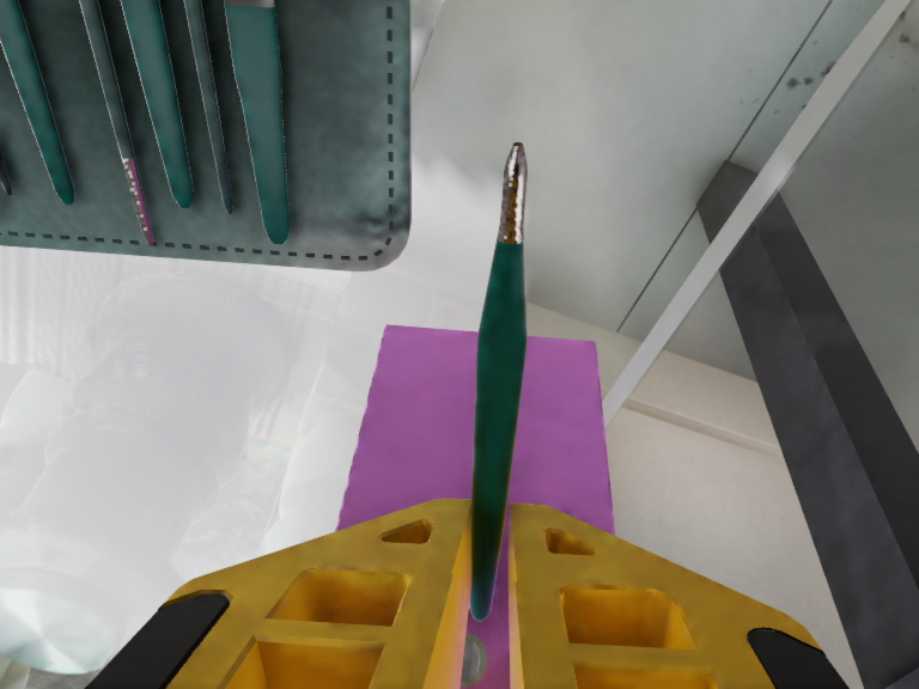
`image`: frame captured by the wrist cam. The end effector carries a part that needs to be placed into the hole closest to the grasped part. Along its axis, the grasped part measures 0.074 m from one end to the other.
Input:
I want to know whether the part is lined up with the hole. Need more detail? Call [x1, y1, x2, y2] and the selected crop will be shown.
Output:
[400, 439, 650, 689]
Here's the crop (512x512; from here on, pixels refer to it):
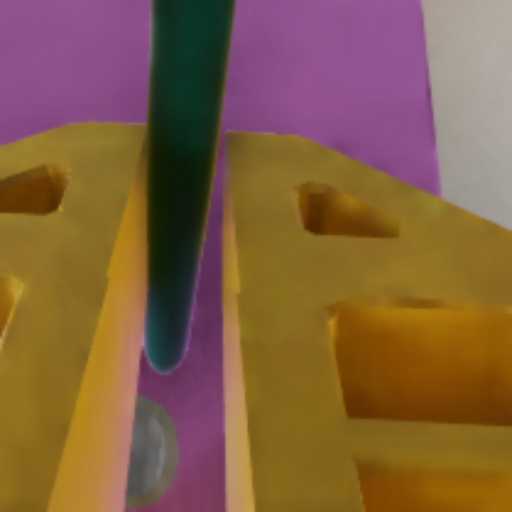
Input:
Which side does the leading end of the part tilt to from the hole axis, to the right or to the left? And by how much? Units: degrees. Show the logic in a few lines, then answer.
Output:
Leading end at (163, 365)
30 mm back along its center line: (186, 96)
If it were straight, that would be at (194, 86)
The difference has a component of 7.4 px to the left
At about 17.14 px/mm, that's 7.4 / 17.14 = 0.4 mm
Its back end leans asin(0.4 / 30) = 1° that way, so its leading end points to the right
=> Right, 1°
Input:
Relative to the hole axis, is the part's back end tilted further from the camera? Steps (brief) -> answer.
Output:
Leading end at (163, 365)
30 mm back along its center line: (186, 96)
If it were straight, that would be at (194, 86)
The difference has a component of 10.7 px nearer to the camera
At about 13.19 px/mm, that's 10.7 / 13.19 = 0.8 mm
Its back end leans asin(0.8 / 30) = 2° that way, so its leading end points further from the camera
=> No
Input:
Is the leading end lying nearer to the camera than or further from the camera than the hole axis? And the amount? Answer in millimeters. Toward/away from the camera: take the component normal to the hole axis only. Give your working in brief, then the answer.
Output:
Leading end at (163, 365), hole at (104, 446)
Gap along the axis ≈ 8.1 mm
Pushed straight in, it lands at (157, 425)
Its miss has a component of 26.5 px further from the camera
Scale that way ≈ 12.81 px/mm
Offset = 26.5 / 12.81 = 2.1 mm
=> Further, 2.1 mm
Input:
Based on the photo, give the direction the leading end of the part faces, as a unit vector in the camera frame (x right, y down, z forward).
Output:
[-0.03, 0.76, 0.65]
